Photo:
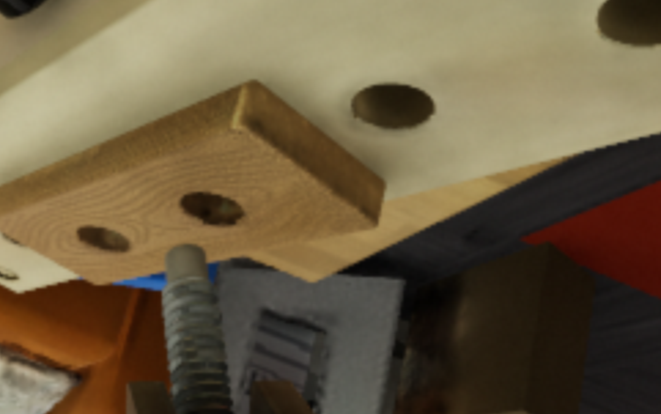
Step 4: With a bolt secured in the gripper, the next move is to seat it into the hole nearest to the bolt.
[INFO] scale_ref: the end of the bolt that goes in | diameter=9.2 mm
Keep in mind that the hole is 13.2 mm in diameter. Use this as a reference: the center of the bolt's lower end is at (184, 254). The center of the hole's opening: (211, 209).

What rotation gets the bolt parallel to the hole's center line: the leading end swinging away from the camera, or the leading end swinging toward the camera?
toward

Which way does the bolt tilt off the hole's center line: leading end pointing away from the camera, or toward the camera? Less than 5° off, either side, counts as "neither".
away

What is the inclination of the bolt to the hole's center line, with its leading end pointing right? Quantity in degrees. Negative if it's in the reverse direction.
-18

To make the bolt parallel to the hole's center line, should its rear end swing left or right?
left
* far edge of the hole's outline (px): (207, 223)
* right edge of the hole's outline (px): (243, 216)
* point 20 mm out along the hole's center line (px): (188, 296)
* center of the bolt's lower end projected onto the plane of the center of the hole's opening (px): (197, 207)
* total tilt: 21°
